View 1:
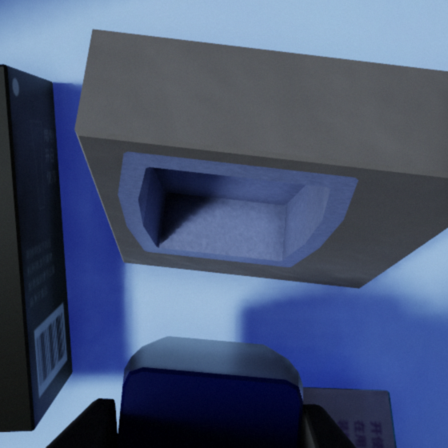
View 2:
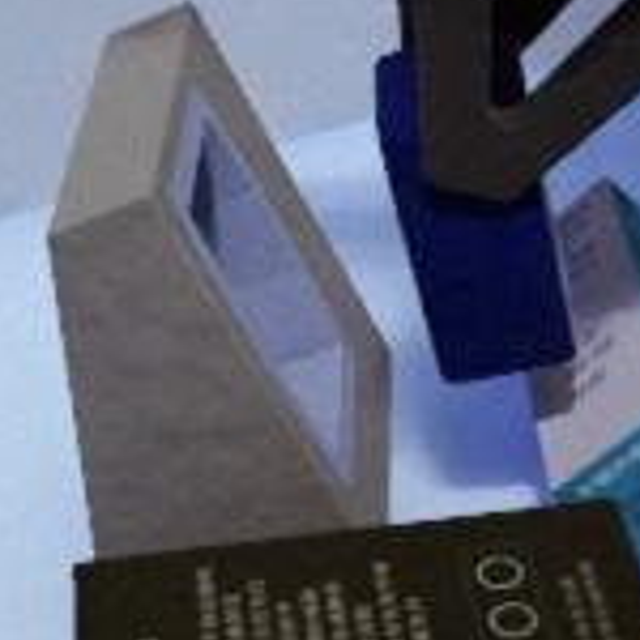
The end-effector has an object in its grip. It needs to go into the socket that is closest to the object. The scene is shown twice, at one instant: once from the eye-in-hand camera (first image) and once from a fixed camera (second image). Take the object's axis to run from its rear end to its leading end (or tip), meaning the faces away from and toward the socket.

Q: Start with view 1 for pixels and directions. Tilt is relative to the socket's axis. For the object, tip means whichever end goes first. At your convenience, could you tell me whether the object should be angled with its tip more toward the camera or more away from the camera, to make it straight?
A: Away

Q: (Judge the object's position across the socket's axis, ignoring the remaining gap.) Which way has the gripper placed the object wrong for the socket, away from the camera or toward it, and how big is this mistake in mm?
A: Toward the camera, 2.0 mm.
